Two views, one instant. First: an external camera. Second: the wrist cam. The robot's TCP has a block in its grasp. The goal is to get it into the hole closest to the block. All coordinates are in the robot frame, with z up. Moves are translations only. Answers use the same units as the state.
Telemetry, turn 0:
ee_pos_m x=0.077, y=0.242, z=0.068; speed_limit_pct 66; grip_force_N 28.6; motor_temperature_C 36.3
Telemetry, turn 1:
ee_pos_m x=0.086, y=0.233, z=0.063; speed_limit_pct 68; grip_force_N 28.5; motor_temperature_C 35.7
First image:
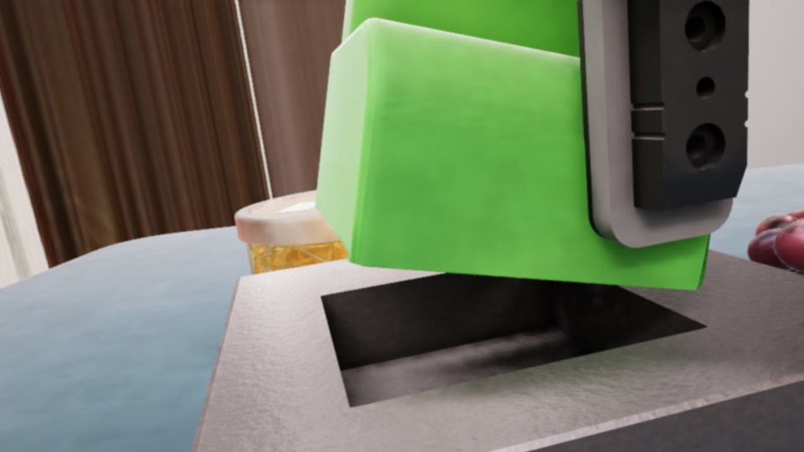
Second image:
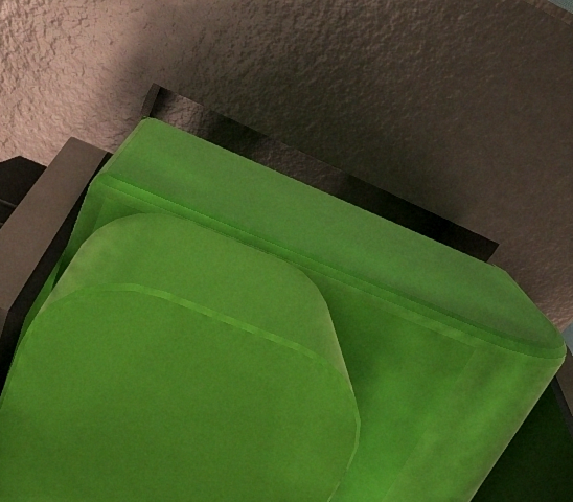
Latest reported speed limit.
68%

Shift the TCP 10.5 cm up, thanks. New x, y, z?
x=0.086, y=0.233, z=0.168
